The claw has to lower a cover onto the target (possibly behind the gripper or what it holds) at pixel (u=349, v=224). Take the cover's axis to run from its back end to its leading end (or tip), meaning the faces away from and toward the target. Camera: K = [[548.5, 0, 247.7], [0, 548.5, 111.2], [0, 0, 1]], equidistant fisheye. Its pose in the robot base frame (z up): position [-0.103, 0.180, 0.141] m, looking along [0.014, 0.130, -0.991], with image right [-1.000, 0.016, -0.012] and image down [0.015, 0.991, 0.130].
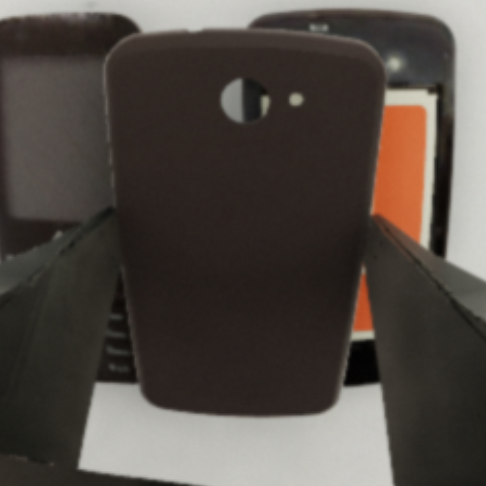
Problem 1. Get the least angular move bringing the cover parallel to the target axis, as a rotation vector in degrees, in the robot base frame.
[13, -1, 0]

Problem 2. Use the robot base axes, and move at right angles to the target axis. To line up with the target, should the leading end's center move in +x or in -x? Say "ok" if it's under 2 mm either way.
-x

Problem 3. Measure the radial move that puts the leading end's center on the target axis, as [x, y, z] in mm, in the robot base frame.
[-33.9, -3.9, 0.0]

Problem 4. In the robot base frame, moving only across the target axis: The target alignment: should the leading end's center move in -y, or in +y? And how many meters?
-y, 0.0039 m

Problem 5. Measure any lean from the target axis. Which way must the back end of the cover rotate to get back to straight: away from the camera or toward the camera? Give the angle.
Toward the camera, 12°

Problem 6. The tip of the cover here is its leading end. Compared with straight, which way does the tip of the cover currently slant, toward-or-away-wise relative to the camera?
Toward the camera

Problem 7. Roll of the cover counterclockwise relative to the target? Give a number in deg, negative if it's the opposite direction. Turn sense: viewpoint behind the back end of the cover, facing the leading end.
-2

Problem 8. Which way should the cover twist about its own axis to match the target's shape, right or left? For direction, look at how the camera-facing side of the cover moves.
left

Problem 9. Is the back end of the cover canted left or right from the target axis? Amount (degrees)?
left, 4°

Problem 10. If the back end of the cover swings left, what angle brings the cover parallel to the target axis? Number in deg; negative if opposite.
-4

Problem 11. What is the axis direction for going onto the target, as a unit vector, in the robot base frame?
[0.00, 0.00, -1.00]

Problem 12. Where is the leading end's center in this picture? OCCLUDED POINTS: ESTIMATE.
(241, 260)

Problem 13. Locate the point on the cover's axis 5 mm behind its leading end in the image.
(241, 270)

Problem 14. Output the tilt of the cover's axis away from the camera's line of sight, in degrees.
36°

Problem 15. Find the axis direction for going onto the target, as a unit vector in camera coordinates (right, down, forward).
[0.01, -0.13, 0.99]

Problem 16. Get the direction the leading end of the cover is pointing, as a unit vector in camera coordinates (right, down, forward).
[0.03, -0.35, 0.94]

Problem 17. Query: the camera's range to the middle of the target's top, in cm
17.6 cm

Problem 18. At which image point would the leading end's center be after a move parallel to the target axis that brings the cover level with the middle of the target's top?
(243, 238)
